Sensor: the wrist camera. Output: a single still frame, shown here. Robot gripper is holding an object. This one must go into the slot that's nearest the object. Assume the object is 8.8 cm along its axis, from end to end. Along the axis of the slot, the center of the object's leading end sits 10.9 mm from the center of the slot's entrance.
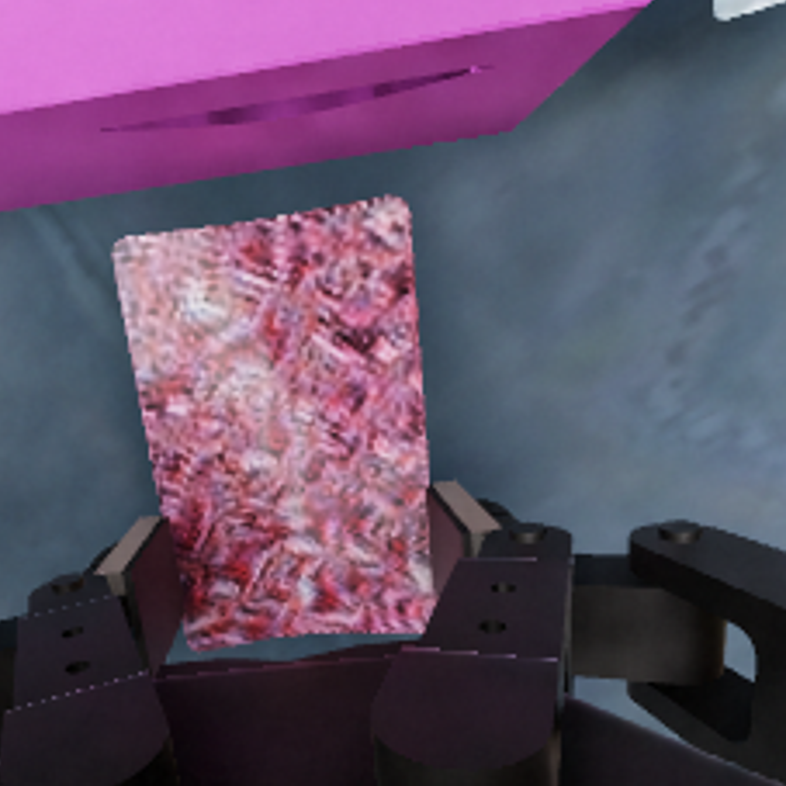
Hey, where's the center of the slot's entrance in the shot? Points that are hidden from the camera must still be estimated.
(294, 107)
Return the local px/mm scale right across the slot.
6.7
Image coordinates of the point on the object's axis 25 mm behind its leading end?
(274, 353)
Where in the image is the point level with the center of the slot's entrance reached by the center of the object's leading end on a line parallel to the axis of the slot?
(248, 153)
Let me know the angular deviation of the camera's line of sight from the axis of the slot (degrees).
74 deg
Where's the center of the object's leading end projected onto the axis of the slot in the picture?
(302, 186)
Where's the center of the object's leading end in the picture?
(256, 217)
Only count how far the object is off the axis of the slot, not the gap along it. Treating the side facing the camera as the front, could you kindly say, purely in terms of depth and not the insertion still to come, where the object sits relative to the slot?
Behind it
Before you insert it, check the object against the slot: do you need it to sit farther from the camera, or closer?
Closer
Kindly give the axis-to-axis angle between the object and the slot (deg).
1 deg
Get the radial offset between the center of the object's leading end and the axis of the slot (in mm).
23.1 mm
